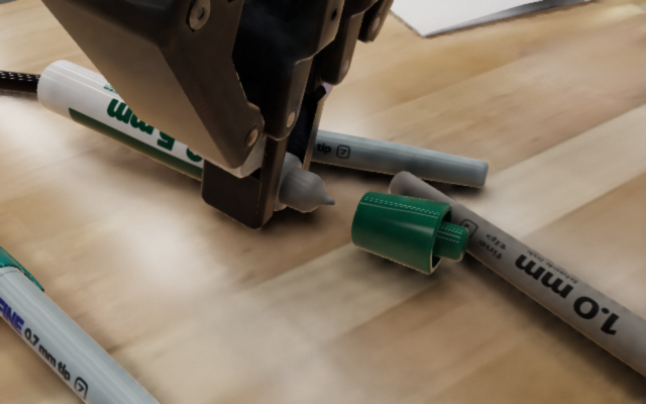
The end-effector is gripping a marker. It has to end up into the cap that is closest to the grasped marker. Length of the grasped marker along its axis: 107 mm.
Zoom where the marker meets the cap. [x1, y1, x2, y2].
[280, 140, 450, 310]
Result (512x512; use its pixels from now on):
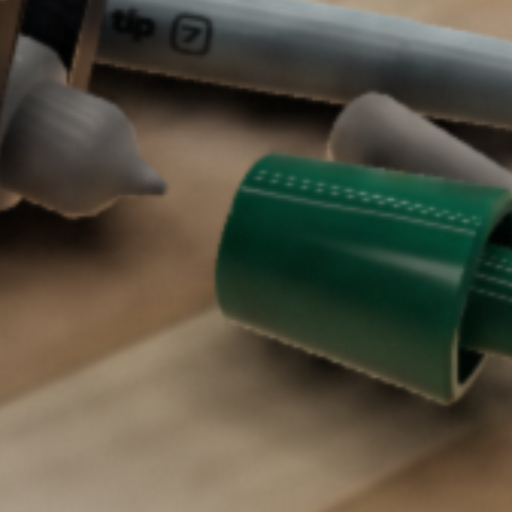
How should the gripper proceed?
Tilt the marker's back end 6.9° down in the image and 3.6° farther from the camera, pivoting on its leading end. Move the marker 1.8 mm down in the image and 7.6 mm closer to the camera. Then push it straight in.
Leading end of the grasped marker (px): (166, 190)
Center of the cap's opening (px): (250, 235)
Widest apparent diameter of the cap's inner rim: 155 px
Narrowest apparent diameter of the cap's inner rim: 48 px
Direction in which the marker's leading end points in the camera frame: [0.87, 0.38, -0.31]
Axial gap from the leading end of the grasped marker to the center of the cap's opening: 11.8 mm
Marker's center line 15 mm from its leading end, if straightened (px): (30, 151)
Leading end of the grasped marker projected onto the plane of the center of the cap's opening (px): (279, 223)
